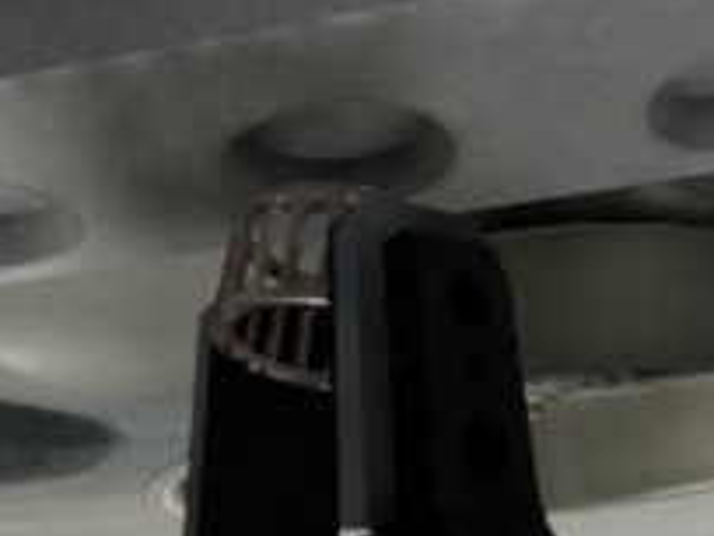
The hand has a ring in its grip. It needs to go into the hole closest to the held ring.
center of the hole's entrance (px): [339, 163]
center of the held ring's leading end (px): [341, 237]
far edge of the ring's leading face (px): [342, 285]
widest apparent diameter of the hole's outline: 238 px
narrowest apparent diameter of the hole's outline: 109 px
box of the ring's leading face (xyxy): [234, 179, 449, 286]
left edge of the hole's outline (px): [220, 172]
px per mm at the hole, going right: 6.2
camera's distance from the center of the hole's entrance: 14.2 cm
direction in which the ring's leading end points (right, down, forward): [0.12, -0.76, 0.64]
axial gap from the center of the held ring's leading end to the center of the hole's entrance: 12 mm
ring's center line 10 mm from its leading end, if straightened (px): [345, 301]
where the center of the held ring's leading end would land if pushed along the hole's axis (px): [336, 169]
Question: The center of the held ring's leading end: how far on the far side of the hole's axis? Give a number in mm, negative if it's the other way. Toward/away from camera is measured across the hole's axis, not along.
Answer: +2
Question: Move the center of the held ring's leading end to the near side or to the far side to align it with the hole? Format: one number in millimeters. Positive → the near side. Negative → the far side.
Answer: +2
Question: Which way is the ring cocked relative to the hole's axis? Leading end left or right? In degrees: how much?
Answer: 11 degrees right
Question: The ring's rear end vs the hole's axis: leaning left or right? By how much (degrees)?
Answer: 11 degrees left
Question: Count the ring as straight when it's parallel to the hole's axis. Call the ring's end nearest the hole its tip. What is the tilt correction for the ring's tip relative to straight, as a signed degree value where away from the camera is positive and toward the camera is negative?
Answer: -6°
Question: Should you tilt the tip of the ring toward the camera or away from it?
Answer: toward
